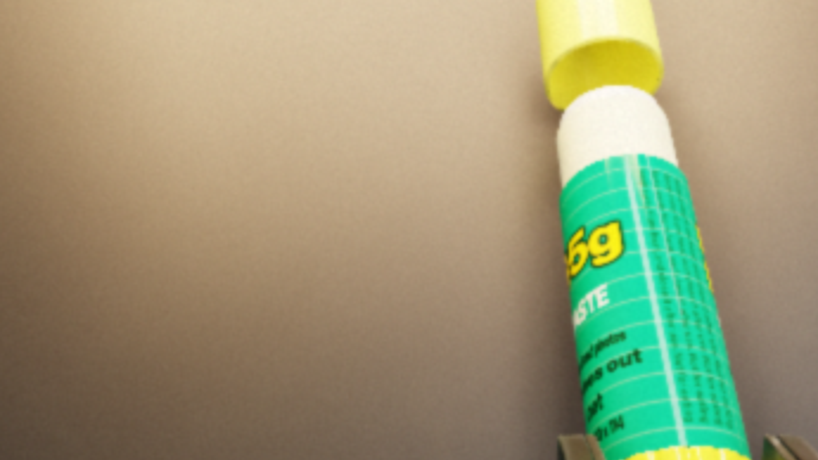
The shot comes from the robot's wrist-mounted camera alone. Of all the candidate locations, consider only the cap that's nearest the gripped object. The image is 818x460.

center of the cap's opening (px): [603, 80]
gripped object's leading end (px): [609, 122]
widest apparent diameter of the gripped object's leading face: 103 px
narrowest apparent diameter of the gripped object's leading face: 71 px
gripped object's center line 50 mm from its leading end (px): [639, 288]
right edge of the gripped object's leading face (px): [660, 112]
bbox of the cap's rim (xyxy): [549, 41, 659, 115]
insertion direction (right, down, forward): [-0.05, -0.87, 0.49]
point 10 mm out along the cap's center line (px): [608, 111]
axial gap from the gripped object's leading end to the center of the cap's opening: 14 mm
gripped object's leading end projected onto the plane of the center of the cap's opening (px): [603, 79]
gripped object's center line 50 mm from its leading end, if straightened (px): [637, 300]
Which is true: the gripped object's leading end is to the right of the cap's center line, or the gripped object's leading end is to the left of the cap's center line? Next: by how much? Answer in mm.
0 mm
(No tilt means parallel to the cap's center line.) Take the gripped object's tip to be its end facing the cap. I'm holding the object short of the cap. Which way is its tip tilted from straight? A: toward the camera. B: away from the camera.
B
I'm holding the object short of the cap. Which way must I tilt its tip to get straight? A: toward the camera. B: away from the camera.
A
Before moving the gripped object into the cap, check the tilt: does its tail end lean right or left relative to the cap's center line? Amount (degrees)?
right, 1°
